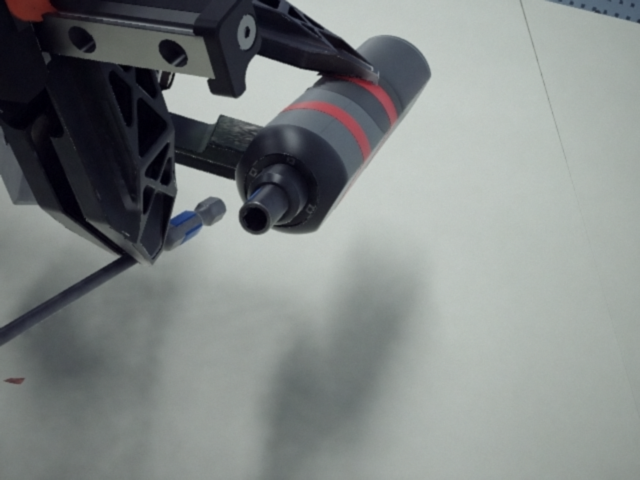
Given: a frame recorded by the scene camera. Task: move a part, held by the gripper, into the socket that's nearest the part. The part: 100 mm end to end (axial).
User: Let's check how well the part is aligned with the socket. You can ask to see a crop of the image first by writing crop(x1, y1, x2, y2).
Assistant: crop(130, 120, 270, 260)
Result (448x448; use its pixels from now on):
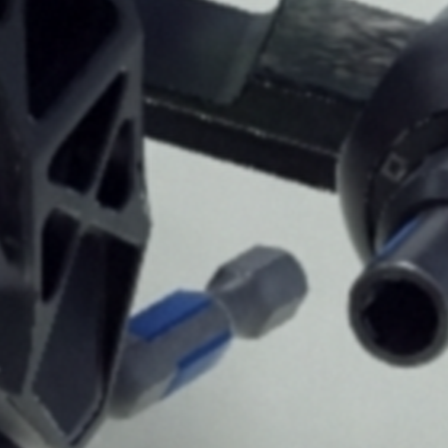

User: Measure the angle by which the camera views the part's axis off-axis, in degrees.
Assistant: 40.4 degrees

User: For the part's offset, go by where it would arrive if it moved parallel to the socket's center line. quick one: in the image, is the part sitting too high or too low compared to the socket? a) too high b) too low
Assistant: a

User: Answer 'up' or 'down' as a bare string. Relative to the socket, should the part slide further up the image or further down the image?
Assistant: down

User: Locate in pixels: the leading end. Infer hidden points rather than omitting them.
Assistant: (281, 277)

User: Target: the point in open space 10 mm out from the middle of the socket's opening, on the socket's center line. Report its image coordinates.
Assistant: (361, 357)

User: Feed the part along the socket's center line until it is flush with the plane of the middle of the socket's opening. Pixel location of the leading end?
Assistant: (311, 248)

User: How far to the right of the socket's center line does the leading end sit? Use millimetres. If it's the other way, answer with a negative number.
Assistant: -8

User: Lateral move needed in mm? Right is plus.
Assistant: 8 mm

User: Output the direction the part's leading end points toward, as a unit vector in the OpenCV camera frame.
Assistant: [0.48, -0.36, 0.80]

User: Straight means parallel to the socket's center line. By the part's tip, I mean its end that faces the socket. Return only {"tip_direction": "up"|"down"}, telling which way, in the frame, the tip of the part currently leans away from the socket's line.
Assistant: {"tip_direction": "up"}

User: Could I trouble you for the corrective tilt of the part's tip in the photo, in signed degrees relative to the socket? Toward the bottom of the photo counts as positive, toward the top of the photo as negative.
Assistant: +1.6°

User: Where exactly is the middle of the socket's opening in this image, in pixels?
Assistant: (399, 316)
